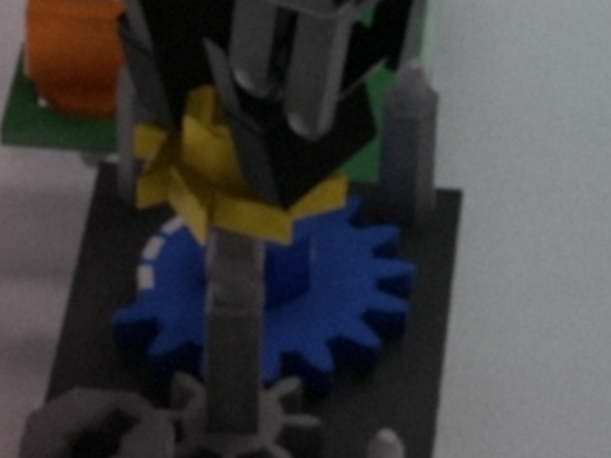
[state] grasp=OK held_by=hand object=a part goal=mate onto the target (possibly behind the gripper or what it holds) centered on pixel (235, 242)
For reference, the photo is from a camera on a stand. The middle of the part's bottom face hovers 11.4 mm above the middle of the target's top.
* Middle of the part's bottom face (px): [238, 181]
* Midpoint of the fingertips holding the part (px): [259, 123]
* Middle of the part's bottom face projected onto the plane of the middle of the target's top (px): [237, 241]

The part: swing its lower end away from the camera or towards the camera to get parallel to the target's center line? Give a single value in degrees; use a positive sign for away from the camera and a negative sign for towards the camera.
3

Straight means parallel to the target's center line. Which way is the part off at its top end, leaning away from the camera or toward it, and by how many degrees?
Away from the camera, 3°

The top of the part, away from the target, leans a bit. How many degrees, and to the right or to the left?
2° to the right

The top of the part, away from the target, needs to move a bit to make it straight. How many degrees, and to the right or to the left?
2° to the left
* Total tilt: 4°
